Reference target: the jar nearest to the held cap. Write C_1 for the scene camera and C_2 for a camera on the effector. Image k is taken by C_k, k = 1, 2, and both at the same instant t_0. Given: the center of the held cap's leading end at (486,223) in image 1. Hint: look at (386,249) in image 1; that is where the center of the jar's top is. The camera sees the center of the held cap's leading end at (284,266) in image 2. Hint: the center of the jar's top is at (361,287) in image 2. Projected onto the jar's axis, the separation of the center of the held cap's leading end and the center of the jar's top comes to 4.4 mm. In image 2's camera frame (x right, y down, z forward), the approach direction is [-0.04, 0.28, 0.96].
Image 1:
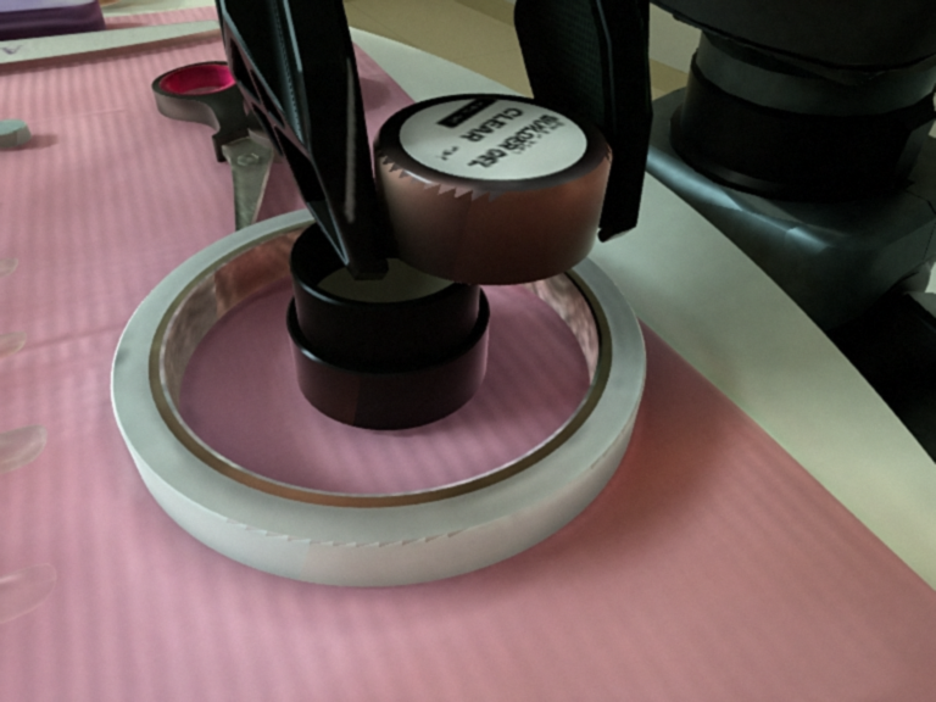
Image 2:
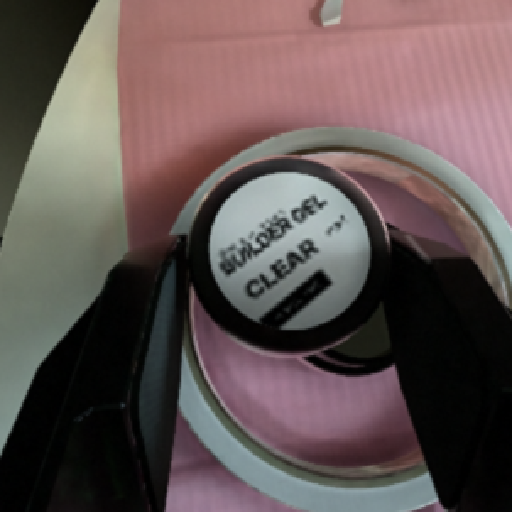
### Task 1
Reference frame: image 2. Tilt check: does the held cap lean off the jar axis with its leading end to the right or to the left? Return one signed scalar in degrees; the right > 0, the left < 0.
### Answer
0
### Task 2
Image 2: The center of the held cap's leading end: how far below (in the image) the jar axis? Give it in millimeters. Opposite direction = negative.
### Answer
-3.6
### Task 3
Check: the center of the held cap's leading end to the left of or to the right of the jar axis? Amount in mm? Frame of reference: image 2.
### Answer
left, 16.8 mm
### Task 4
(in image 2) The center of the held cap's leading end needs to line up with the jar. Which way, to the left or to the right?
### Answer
right
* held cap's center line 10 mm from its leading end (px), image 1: (489,168)
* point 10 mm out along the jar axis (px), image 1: (382,197)
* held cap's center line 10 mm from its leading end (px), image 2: (288,255)
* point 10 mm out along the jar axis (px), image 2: (372,279)
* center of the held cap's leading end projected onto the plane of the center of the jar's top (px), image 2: (283,270)
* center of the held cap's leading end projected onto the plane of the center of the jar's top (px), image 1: (485,245)
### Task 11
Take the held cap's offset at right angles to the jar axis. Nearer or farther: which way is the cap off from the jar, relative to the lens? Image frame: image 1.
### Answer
Farther
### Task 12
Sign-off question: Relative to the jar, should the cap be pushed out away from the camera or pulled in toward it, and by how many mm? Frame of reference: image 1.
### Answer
In toward the camera, 1.2 mm
